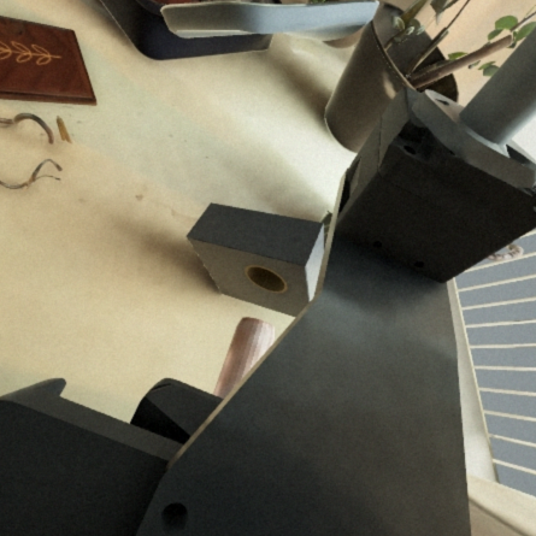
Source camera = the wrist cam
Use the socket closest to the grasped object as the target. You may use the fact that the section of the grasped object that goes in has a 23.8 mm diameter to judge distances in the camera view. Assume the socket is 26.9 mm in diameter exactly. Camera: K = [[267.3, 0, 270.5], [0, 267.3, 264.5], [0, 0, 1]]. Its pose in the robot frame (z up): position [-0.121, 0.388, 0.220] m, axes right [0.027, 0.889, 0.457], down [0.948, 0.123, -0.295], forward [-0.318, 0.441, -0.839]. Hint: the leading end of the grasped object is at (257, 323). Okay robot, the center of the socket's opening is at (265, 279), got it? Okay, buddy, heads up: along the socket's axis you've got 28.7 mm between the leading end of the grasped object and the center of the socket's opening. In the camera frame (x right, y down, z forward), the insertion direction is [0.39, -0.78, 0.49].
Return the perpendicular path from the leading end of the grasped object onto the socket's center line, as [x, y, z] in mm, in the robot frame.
[-3.2, -6.2, -2.6]

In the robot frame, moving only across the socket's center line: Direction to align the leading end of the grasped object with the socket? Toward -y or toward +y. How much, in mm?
6.2 mm -y

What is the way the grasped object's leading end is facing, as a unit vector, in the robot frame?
[-0.94, 0.33, -0.03]

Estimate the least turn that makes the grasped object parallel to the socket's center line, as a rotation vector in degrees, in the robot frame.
[1, 1, -8]

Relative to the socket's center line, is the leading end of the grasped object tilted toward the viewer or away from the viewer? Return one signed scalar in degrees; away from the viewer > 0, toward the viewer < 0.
-1

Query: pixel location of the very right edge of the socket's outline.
(284, 288)

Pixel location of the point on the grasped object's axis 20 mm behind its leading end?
(248, 357)

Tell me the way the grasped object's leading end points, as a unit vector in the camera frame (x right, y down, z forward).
[0.25, -0.85, 0.47]

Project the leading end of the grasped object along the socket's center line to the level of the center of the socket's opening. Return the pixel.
(276, 284)

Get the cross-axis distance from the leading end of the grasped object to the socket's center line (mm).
7.4
